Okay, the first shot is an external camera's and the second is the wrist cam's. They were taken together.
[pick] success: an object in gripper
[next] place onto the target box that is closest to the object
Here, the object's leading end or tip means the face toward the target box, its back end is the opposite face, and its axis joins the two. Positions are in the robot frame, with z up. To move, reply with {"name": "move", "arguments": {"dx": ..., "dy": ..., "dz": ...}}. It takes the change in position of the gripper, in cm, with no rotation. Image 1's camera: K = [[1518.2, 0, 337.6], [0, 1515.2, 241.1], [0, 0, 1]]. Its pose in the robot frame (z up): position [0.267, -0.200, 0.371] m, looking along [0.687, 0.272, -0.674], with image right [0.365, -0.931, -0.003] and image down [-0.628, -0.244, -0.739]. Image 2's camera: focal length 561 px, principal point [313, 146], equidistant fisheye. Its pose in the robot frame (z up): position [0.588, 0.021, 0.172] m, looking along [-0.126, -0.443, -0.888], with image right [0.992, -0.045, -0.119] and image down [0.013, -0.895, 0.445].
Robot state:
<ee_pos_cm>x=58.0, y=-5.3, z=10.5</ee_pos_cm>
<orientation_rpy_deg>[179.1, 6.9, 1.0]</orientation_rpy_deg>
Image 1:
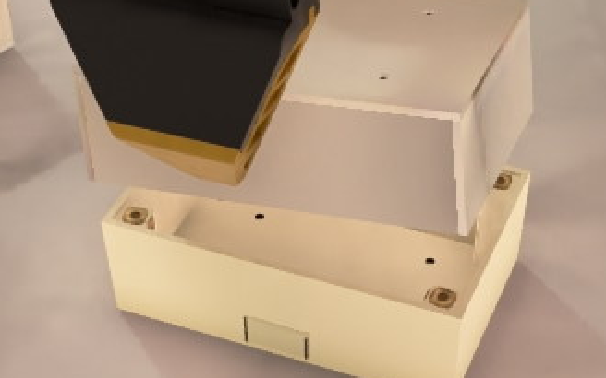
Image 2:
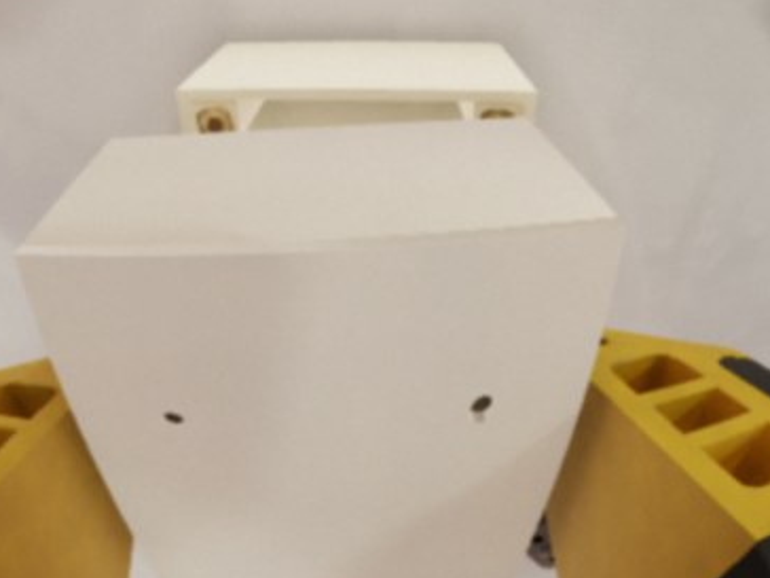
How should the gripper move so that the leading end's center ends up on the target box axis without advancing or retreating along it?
{"name": "move", "arguments": {"dx": 0.3, "dy": 0.0, "dz": 0.0}}
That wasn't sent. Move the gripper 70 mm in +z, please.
{"name": "move", "arguments": {"dx": 0.0, "dy": 0.0, "dz": 7.0}}
